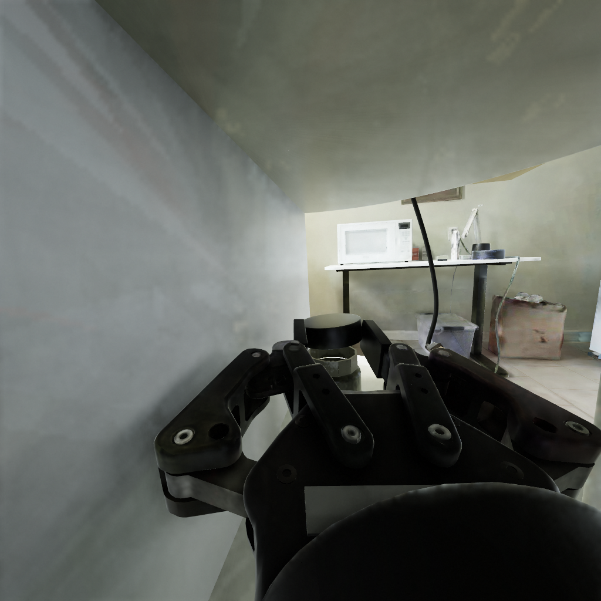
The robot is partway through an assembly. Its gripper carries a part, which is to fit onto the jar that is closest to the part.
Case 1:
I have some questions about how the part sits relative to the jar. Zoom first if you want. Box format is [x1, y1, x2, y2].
[270, 290, 380, 400]
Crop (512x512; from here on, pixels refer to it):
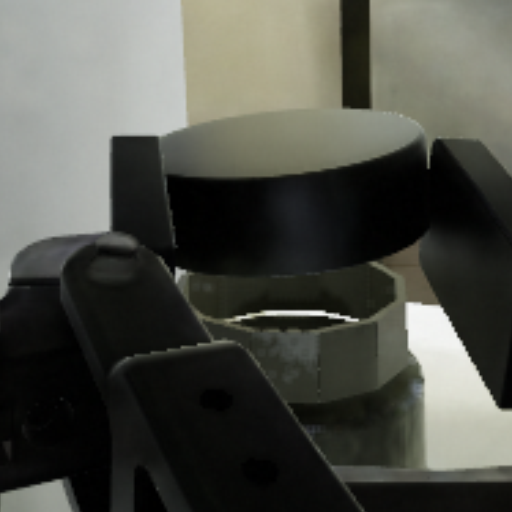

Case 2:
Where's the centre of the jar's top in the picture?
[288, 287]

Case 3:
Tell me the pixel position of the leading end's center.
[286, 229]

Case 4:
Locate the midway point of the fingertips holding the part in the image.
[286, 194]

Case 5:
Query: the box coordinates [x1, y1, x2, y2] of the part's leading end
[144, 188, 433, 280]

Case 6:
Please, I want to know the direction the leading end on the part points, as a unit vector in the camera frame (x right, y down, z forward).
[0.13, 0.98, 0.14]

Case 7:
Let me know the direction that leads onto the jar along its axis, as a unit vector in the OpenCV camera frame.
[0.05, 0.99, 0.15]

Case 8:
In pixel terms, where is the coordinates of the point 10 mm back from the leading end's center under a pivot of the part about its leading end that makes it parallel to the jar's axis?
[284, 166]

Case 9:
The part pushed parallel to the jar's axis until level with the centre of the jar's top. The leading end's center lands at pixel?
[288, 310]

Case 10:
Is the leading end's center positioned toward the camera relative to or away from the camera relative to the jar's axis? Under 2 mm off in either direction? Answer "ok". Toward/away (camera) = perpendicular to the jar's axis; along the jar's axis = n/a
Toward

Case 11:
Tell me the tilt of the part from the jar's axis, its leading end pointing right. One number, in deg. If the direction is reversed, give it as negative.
4
